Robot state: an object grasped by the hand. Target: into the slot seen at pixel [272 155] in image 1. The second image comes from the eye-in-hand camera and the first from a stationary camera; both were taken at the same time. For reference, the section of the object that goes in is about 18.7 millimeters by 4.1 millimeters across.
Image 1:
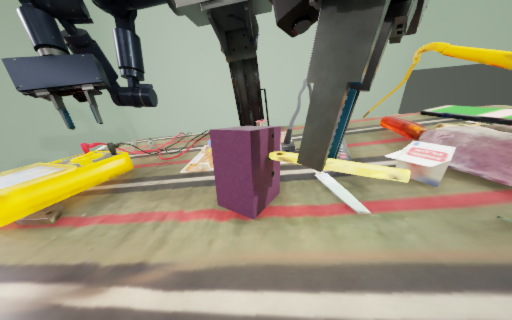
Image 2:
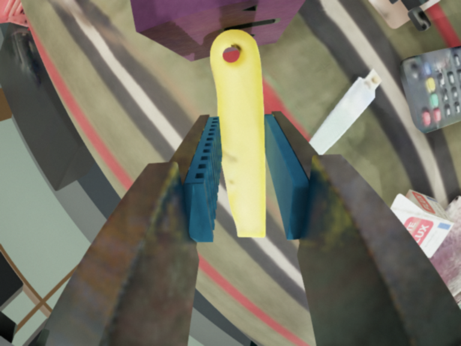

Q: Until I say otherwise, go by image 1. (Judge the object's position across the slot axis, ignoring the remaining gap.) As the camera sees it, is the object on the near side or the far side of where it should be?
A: the near side
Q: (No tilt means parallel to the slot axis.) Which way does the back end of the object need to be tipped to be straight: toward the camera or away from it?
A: The back end needs to be tipped away from the camera.
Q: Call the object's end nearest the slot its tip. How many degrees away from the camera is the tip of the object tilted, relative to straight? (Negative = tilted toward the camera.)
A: 7.3°
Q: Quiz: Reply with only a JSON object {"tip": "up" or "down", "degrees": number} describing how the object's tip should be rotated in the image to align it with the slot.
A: {"tip": "down", "degrees": 2.1}
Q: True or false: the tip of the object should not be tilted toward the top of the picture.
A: True
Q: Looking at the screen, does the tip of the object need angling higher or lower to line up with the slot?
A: Lower
